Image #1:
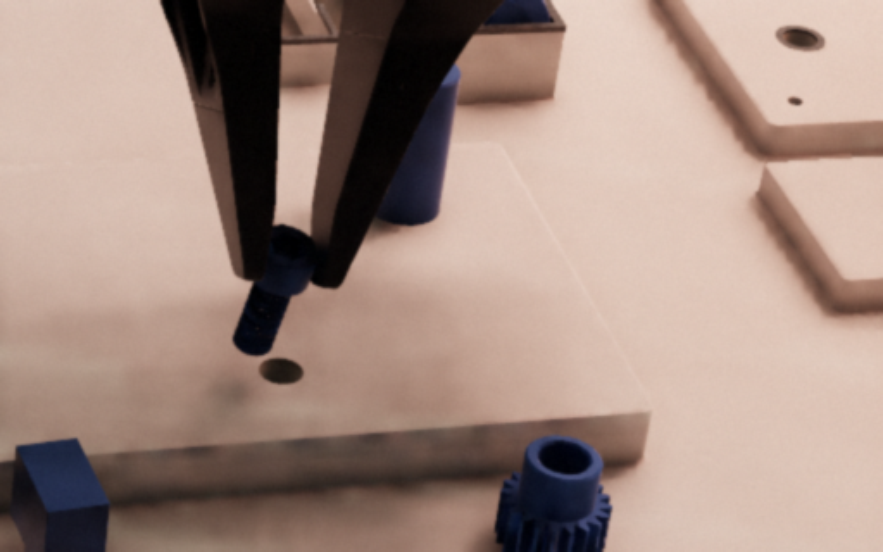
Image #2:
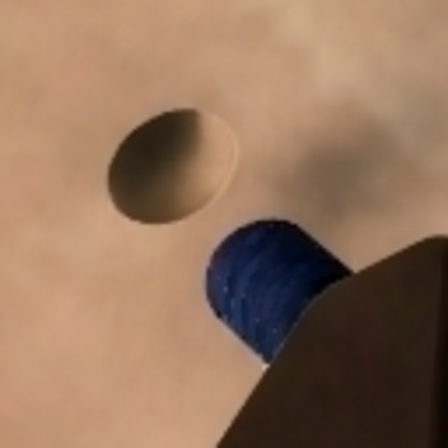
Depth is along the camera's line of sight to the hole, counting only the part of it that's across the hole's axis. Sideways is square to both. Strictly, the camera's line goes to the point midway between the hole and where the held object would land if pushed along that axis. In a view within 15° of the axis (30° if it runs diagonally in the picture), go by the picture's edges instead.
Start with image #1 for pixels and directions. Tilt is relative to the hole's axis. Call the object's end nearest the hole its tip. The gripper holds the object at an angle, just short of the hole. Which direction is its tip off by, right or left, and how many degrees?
Left, 11 degrees

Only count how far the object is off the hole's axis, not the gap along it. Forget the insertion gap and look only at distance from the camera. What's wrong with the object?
Too close to the camera.

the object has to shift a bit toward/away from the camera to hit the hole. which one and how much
away, 0.6 mm

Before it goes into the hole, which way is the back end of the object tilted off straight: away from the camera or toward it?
The back end is tilted 8° toward the camera.

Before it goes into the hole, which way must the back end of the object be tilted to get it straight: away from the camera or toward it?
The back end must be tilted 8° away from the camera.

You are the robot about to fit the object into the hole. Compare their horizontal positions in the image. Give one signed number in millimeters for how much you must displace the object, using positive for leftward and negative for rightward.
-6.6 mm

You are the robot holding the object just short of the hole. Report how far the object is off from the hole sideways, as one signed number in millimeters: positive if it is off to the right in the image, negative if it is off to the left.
-6.6 mm
